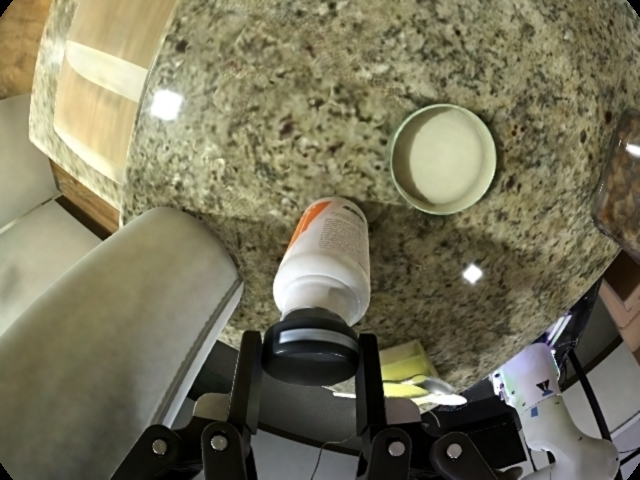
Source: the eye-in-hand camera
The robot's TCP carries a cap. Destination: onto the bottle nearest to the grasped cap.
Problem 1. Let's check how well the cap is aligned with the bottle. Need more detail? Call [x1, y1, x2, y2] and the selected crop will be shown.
[220, 260, 380, 420]
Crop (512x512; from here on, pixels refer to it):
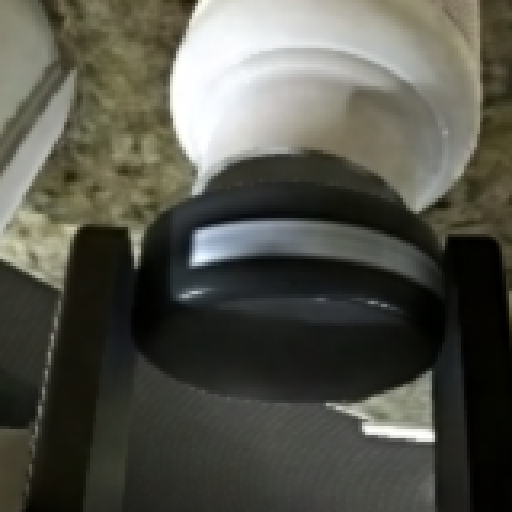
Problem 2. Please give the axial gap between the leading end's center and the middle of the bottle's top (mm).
6 mm
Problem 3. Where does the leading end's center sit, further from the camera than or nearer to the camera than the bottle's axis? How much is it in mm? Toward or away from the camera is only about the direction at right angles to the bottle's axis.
0 mm
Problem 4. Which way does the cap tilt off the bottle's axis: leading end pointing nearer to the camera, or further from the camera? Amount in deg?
Nearer, 9 deg
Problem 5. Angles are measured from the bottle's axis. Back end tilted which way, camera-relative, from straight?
Away from the camera.
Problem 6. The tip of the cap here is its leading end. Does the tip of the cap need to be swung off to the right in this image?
Yes.
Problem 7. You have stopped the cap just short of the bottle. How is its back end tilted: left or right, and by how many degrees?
Right, 9°
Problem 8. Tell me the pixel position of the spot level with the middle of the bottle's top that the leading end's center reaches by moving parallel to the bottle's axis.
(298, 226)
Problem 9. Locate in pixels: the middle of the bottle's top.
(300, 228)
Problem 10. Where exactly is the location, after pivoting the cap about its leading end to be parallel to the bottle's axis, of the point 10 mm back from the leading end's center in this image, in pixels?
(279, 321)
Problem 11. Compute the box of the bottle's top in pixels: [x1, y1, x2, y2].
[189, 147, 413, 295]
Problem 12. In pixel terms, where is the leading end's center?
(291, 261)
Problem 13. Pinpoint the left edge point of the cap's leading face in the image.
(140, 249)
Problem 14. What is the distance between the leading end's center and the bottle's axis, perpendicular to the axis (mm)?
0 mm
